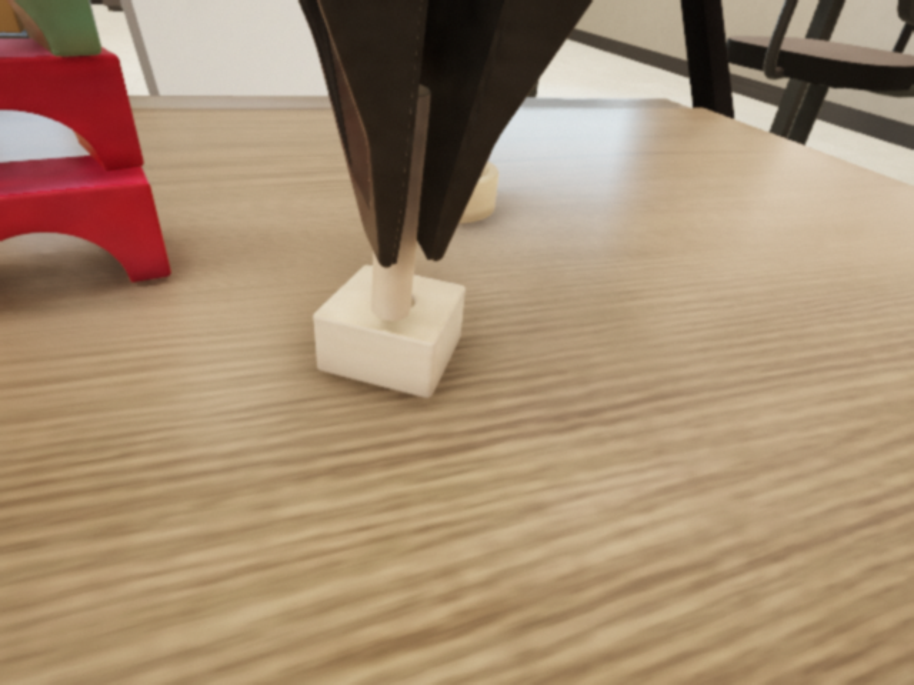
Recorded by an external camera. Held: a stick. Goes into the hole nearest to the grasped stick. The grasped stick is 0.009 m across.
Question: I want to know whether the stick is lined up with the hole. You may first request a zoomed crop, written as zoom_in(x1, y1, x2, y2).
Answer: zoom_in(290, 240, 440, 390)
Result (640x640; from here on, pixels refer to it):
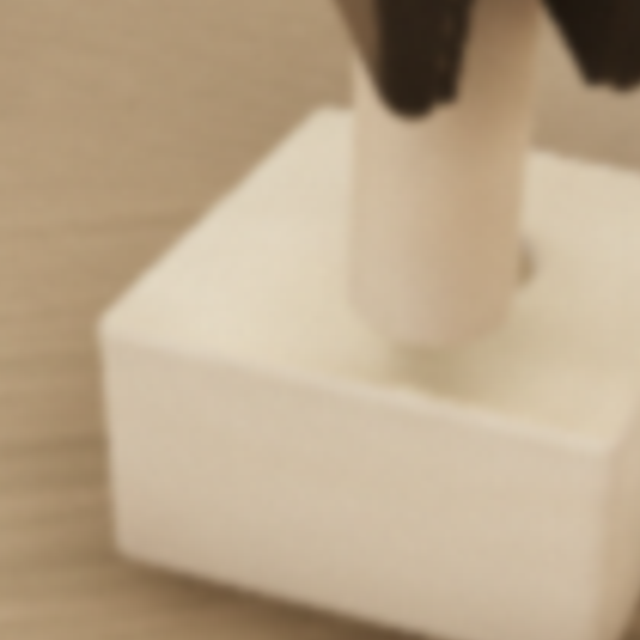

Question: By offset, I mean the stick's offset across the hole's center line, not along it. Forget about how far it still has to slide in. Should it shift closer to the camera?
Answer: No

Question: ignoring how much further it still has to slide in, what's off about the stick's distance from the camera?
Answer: it's too close

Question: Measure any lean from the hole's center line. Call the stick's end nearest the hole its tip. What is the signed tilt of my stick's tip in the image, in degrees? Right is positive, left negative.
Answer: -3°

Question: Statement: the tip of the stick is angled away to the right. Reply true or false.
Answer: false

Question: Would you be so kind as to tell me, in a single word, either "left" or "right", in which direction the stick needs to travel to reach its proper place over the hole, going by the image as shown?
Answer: right

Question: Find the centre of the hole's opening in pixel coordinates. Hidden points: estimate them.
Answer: (455, 253)

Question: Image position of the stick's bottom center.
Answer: (430, 300)

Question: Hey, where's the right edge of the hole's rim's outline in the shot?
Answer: (537, 256)

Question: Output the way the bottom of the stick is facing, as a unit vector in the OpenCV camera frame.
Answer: [-0.13, 0.77, 0.63]

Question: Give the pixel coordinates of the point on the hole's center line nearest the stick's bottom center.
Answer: (456, 205)

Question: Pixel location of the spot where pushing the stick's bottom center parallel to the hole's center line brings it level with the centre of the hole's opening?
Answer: (429, 350)
